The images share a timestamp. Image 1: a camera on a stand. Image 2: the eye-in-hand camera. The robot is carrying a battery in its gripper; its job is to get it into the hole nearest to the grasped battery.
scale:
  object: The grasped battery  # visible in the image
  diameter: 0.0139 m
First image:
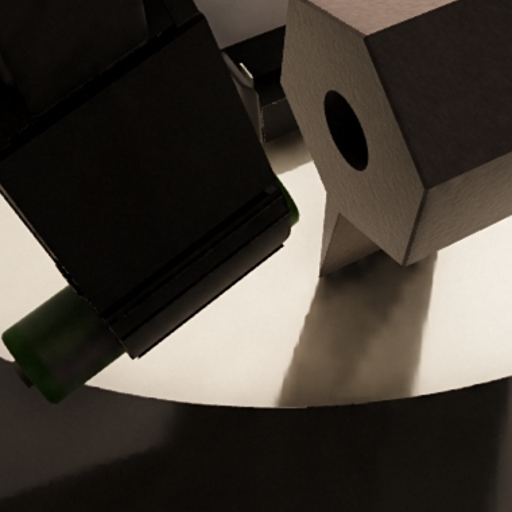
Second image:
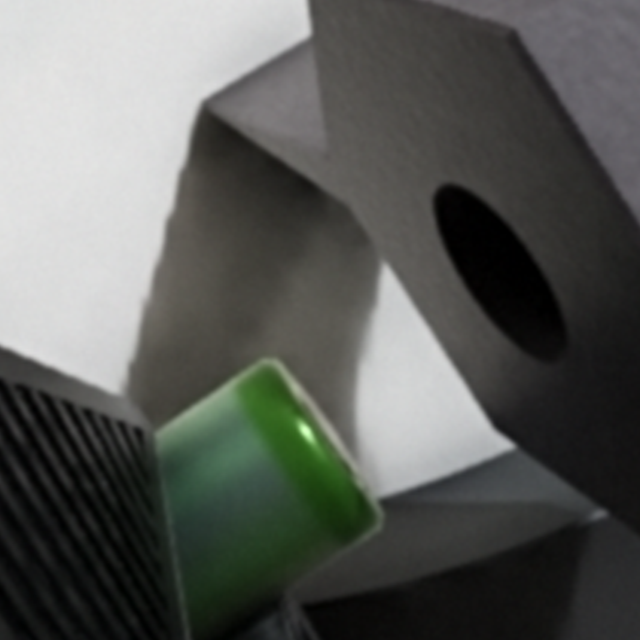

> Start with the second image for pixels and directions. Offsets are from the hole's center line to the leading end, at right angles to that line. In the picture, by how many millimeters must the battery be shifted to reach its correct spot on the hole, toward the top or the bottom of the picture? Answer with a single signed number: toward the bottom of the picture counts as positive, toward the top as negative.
-3 mm
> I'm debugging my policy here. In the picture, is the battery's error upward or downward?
Downward
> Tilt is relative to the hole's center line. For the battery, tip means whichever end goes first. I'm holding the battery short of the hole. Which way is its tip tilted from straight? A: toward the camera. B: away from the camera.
A
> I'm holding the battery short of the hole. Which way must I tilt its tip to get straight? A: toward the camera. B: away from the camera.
B
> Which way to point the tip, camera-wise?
Away from the camera.
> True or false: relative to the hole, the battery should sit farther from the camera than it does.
False
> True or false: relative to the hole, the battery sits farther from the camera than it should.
True
